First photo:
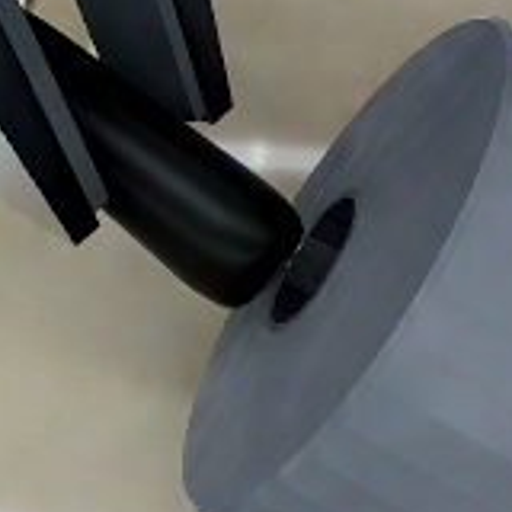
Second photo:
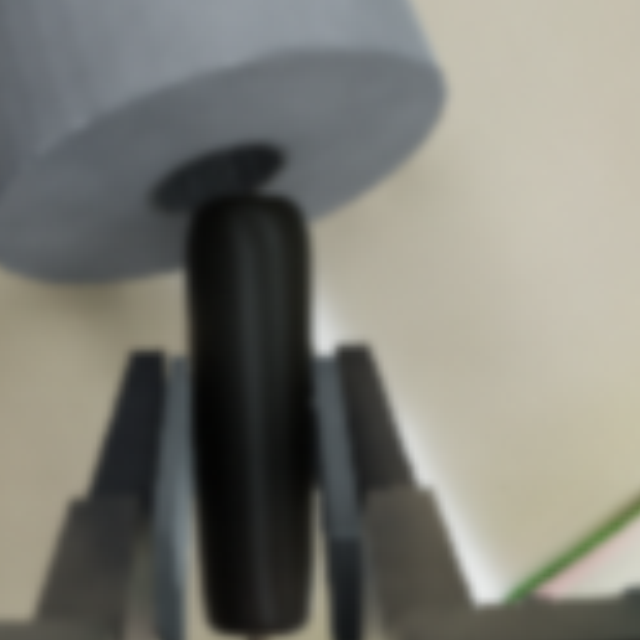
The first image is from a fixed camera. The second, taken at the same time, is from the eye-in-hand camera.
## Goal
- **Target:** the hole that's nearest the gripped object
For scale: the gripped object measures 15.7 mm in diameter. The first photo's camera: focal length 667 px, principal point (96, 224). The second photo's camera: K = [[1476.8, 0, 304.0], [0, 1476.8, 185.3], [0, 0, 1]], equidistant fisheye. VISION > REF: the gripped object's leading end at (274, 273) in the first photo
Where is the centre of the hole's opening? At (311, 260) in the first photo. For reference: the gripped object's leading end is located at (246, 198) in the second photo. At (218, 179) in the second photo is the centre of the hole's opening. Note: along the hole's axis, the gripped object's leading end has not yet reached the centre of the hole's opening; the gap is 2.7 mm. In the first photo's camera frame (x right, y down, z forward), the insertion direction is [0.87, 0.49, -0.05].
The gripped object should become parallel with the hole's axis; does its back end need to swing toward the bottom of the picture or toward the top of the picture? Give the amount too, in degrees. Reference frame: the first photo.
Down, 10°

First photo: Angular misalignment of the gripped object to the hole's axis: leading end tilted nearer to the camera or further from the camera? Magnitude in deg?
Nearer, 19°

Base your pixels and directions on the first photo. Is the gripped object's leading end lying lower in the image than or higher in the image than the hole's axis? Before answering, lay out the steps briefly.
Leading end at (274, 273), hole at (311, 260)
Gap along the axis ≈ 2.7 mm
Pushed straight in, it lands at (294, 285)
Its miss has a component of 30.0 px toward the bottom of the picture
Scale that way ≈ 8.75 px/mm
Offset = 30.0 / 8.75 = 3.4 mm
=> Lower
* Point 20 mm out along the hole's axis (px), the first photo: (157, 174)
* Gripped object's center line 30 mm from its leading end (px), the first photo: (93, 126)
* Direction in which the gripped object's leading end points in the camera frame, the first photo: [0.70, 0.62, -0.36]
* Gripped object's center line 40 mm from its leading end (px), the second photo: (255, 525)
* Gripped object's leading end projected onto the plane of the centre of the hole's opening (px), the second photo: (240, 179)

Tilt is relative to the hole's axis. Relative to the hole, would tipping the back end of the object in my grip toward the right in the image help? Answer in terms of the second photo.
Yes

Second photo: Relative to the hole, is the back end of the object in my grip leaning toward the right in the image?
No

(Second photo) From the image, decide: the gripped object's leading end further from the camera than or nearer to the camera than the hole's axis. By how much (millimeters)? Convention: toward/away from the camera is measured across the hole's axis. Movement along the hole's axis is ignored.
Further, 2.5 mm
